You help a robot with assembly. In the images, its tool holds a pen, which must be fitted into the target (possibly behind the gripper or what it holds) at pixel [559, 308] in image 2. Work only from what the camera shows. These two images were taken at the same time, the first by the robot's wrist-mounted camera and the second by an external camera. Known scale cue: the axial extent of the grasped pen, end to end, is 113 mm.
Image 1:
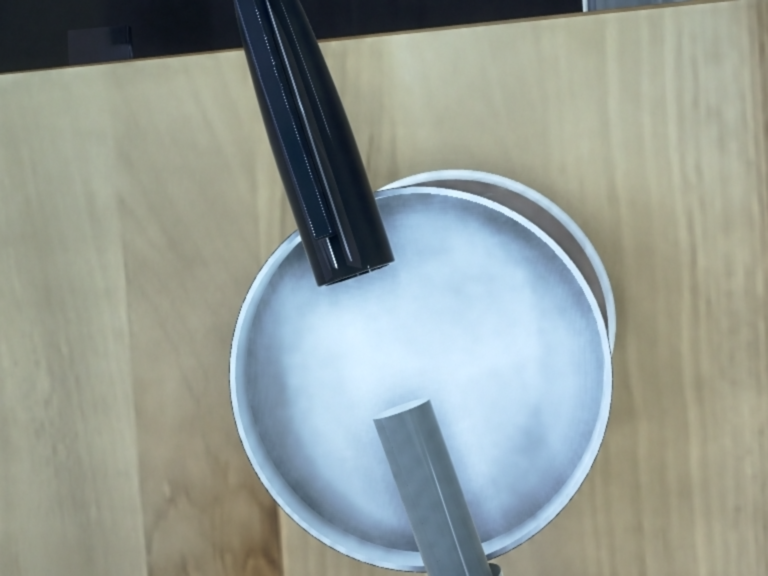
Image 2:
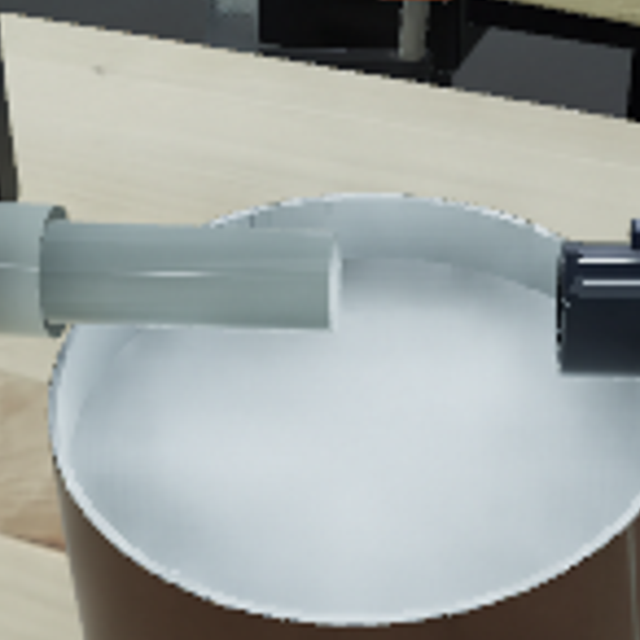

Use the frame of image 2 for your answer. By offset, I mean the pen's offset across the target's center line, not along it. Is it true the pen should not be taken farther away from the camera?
No
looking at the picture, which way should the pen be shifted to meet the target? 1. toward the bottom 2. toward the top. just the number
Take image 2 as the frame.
1
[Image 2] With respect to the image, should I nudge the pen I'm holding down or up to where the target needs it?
down
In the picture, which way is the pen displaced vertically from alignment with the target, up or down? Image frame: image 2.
Up
